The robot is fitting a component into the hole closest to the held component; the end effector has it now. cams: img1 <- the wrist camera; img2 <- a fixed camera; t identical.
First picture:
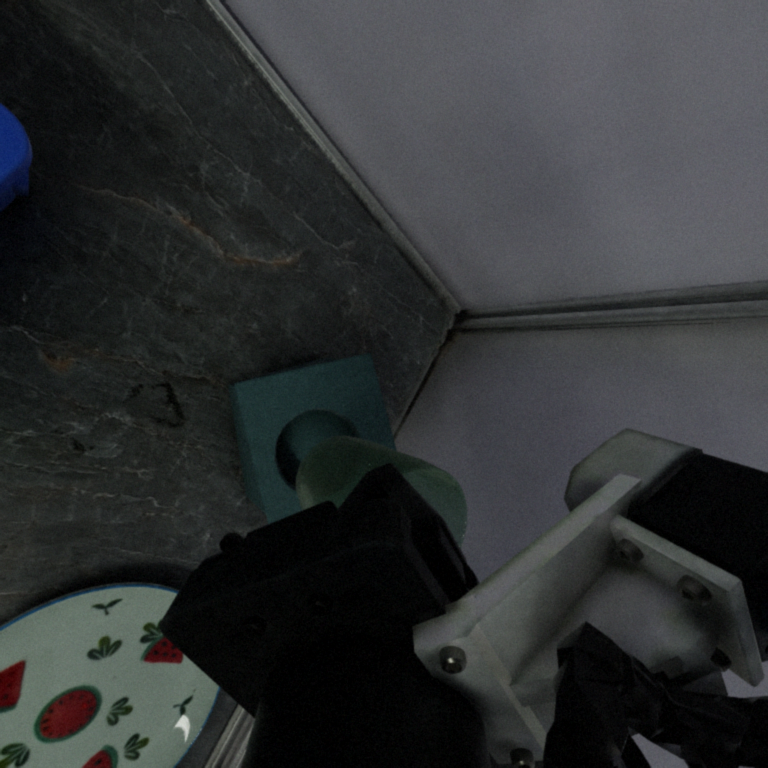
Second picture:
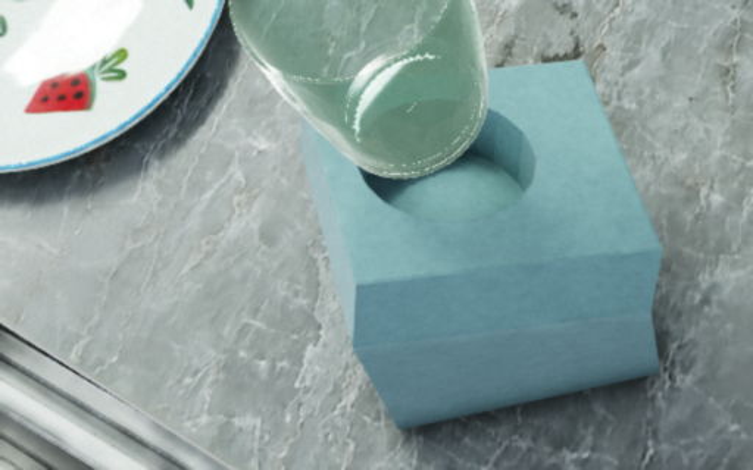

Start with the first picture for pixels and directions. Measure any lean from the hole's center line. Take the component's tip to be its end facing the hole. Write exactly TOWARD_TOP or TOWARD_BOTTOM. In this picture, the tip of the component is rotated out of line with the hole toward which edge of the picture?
TOWARD_TOP
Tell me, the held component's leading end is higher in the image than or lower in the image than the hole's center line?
lower
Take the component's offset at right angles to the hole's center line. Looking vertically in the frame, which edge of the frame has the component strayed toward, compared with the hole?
The bottom edge
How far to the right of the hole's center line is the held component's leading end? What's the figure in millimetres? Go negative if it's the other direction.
+8.7
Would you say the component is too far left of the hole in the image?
No
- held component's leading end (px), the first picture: [334, 474]
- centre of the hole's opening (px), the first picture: [320, 452]
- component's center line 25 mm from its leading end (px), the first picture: [350, 488]
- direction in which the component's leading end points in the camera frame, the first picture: [-0.53, -0.19, 0.83]
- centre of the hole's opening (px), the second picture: [445, 158]
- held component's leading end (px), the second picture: [412, 109]
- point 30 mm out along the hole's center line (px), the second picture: [450, 100]
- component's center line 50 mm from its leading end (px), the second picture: [375, 42]
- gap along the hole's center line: 31.2 mm
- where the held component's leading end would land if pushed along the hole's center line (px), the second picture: [407, 170]
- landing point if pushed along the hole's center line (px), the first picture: [330, 470]
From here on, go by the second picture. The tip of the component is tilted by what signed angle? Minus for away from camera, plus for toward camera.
-20°
